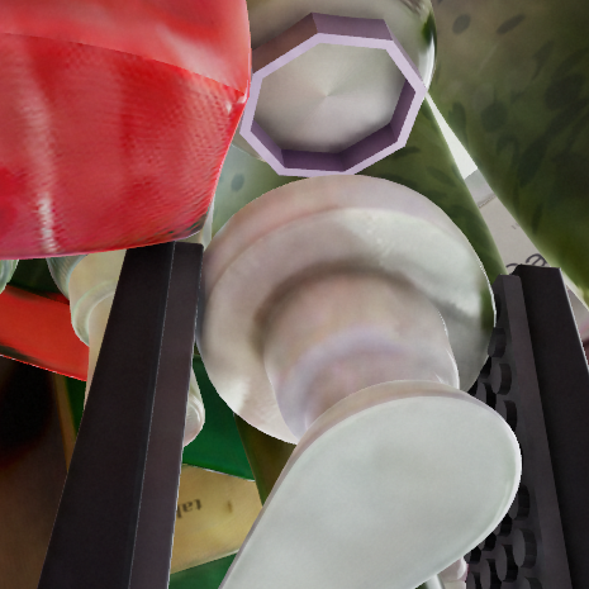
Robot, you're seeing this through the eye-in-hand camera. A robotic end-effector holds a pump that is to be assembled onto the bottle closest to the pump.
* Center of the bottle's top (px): (333, 112)
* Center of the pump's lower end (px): (333, 295)
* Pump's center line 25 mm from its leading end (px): (376, 471)
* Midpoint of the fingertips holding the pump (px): (332, 311)
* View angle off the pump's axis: 37 deg
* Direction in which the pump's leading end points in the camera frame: [-0.07, -0.47, 0.88]
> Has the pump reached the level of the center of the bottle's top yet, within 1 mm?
No
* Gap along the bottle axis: 32.8 mm
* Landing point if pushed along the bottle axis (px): (289, 112)
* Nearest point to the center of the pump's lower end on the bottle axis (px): (387, 293)
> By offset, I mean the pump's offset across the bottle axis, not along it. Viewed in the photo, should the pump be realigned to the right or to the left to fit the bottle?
Right
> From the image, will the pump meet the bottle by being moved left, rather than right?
No
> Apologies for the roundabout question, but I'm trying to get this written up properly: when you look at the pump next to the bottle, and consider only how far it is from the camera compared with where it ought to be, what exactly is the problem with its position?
It's too close to the camera
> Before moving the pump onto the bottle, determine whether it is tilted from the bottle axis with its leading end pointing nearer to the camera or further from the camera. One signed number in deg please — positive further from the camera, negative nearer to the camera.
14
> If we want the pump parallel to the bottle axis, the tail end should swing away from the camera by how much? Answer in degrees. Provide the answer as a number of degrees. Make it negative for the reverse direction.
14
